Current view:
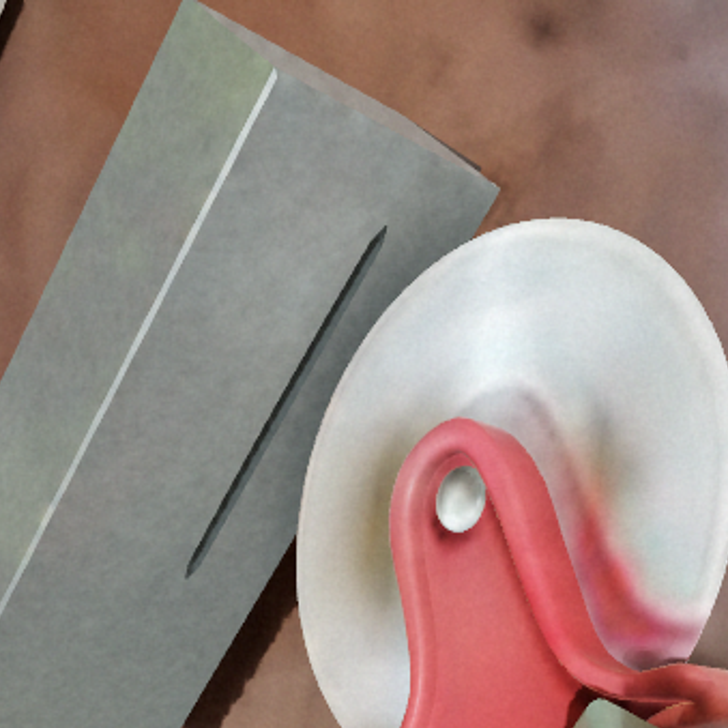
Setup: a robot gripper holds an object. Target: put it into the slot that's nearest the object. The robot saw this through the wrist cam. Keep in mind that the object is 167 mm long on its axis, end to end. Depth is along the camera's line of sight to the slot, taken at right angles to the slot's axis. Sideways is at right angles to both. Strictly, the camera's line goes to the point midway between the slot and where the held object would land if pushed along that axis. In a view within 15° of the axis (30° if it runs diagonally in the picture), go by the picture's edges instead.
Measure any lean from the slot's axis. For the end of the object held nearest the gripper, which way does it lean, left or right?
left

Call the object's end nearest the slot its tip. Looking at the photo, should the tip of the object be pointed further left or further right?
It should be pointed further left.

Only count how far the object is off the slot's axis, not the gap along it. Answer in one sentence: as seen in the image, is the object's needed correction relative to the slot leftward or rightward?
Its needed correction is leftward.

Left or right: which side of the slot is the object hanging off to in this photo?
right

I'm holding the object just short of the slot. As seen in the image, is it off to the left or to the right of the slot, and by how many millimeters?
To the right, 13.4 mm

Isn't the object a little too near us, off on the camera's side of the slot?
Yes
